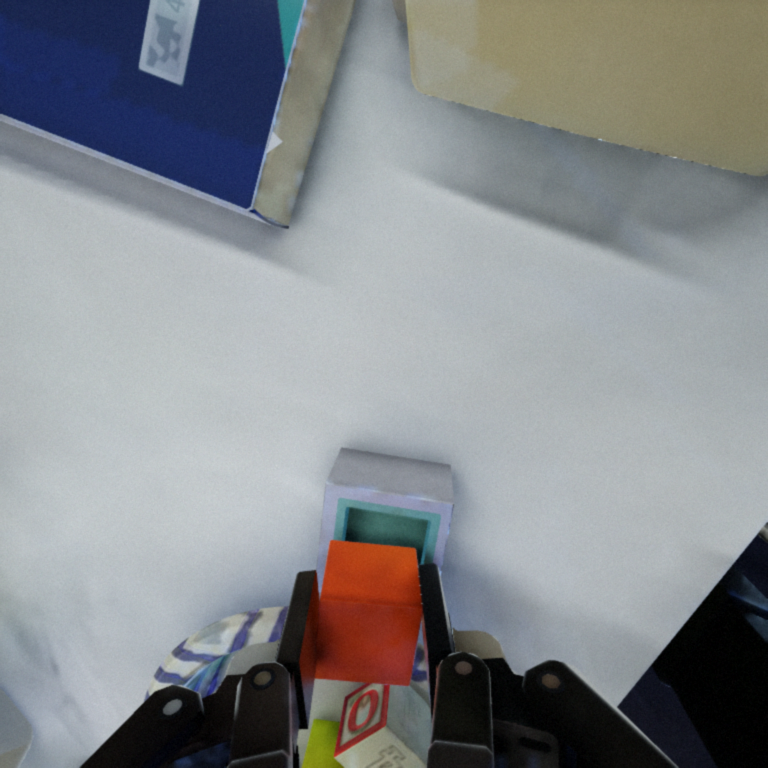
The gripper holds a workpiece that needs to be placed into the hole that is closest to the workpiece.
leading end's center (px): (368, 578)
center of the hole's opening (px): (382, 550)
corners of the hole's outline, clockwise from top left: (346, 506), (431, 520), (418, 592), (337, 578)
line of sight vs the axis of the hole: 34.1 degrees
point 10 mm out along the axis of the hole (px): (380, 567)
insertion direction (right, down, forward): [0.09, -0.26, 0.96]
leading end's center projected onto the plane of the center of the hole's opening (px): (371, 565)
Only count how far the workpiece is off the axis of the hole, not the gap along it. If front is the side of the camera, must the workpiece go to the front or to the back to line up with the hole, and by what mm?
To the front, 7.1 mm.
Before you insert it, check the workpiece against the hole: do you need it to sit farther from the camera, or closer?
Closer
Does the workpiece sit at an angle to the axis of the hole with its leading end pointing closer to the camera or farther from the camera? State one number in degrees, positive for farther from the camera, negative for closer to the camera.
-0.6
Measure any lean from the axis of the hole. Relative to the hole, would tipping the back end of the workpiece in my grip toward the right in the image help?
No
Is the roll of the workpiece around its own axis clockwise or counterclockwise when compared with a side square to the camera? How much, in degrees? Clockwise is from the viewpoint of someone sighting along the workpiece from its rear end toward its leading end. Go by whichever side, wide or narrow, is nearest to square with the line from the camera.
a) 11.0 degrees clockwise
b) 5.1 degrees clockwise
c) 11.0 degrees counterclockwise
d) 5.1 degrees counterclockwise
b
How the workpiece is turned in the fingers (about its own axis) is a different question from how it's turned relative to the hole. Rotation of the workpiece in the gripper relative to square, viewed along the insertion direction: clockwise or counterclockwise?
Clockwise
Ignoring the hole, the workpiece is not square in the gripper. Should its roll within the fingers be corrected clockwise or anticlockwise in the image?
Anticlockwise
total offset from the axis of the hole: 7.9 mm
